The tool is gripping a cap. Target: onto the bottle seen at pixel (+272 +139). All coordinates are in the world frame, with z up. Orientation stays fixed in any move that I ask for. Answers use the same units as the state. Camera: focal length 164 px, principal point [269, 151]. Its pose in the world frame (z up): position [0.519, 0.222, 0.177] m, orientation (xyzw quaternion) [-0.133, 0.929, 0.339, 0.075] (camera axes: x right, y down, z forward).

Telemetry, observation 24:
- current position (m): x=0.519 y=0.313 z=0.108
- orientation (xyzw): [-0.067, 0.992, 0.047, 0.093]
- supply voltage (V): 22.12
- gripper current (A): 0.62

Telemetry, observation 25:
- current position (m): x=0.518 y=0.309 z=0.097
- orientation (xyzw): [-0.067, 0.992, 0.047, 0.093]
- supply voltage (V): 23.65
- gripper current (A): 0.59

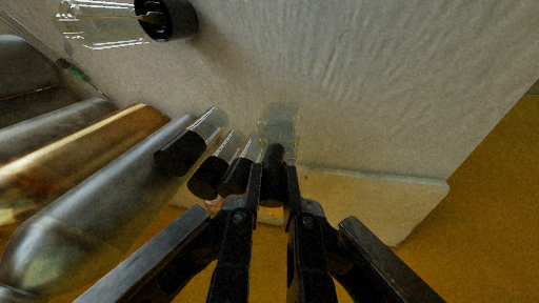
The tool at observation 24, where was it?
x=0.519 y=0.313 z=0.108
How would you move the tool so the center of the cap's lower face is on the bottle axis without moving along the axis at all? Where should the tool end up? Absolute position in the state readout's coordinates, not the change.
x=0.525 y=0.304 z=0.097
